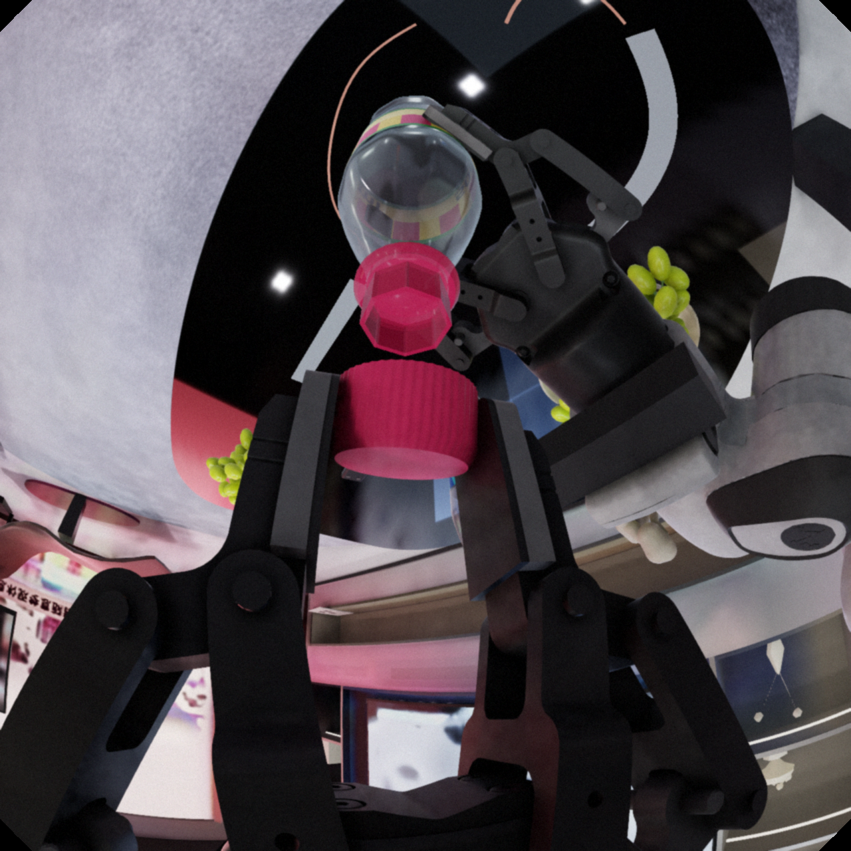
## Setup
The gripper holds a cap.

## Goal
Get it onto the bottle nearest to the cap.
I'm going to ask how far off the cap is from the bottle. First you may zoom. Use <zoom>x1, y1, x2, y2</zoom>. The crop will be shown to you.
<zoom>240, 140, 560, 460</zoom>
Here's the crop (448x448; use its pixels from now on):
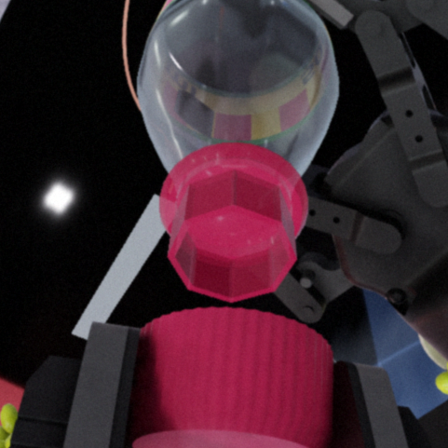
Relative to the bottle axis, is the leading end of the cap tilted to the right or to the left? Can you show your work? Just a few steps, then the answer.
Leading end at (233, 354)
10 mm back along its center line: (228, 416)
If it were straight, that would be at (233, 408)
The difference has a component of 4.7 px to the left
At about 6.9 px/mm, that's 4.7 / 6.9 = 0.7 mm
Its tail end leans asin(0.7 / 10) = 4° that way, so its leading end points to the right
Answer: right
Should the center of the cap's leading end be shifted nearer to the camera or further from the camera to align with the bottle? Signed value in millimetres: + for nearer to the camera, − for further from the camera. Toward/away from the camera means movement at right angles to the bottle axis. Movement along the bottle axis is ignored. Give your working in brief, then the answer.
Leading end at (233, 354), bottle at (232, 257)
Gap along the axis ≈ 28.2 mm
Pushed straight on, it lands at (234, 238)
Its miss has a component of 18.8 px nearer to the camera
Scale that way ≈ 4.01 px/mm
Offset = 18.8 / 4.01 = 4.7 mm
Answer: -4.7
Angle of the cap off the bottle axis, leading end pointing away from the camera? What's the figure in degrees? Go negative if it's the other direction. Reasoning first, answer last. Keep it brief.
If it were straight, the cap would be seen about 50° from end-on
It's seen about 66° from end-on
Its tail end leans 66 - 50 = 16° further from the camera, so its leading end points nearer to the camera
Answer: -16
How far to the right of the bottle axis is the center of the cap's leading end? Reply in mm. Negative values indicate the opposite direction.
0.3
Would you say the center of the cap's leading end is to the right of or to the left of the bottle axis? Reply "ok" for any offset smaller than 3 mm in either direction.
ok
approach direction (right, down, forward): [-0.02, -0.82, 0.57]
